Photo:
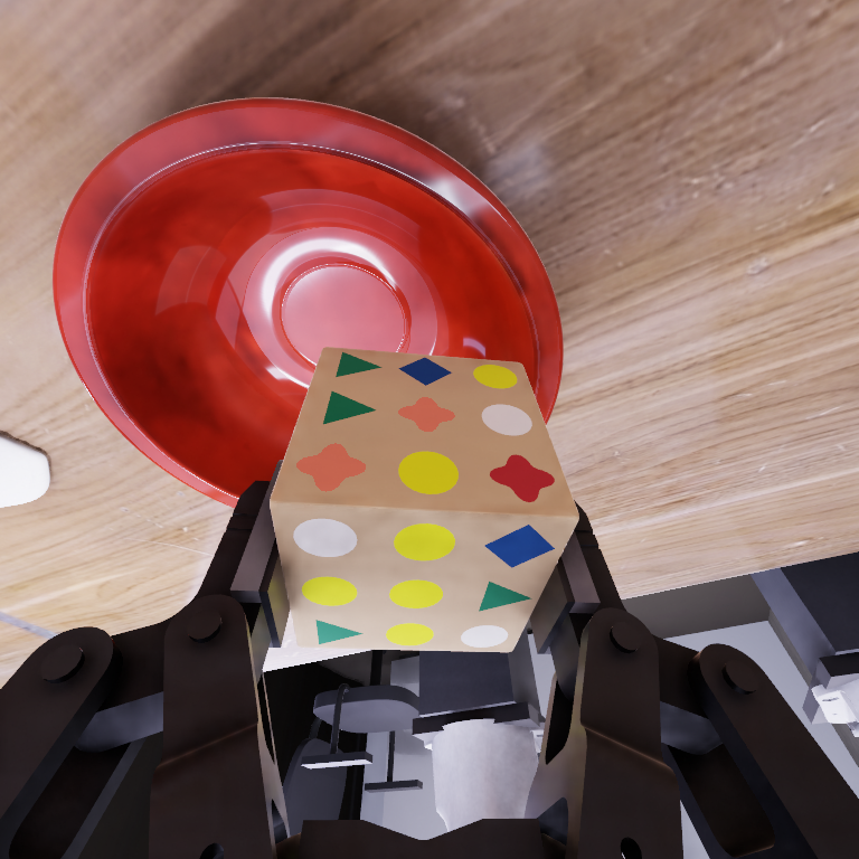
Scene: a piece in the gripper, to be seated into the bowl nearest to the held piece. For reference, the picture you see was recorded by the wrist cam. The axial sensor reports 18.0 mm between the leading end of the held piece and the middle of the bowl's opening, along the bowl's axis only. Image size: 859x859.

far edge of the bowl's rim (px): [316, 519]
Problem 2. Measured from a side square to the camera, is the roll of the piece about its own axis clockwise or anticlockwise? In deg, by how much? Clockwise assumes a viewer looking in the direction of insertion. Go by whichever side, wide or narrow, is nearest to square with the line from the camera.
clockwise, 4.9°
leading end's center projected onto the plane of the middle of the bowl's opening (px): [417, 396]
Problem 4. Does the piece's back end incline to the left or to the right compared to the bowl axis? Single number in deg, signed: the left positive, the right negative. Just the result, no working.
-0.3
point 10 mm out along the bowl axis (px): [319, 414]
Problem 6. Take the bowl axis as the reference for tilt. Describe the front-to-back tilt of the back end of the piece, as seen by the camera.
Leaning toward the camera
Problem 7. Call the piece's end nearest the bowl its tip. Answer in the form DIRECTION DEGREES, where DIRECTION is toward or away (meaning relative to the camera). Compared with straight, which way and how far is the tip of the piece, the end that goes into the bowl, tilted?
away 3.1
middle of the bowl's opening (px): [324, 395]
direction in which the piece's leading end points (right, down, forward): [-0.02, -0.63, 0.77]
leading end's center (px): [416, 430]
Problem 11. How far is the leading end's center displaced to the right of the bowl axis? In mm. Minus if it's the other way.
31.8
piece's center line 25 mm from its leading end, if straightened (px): [414, 491]
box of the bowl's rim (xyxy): [85, 147, 536, 521]
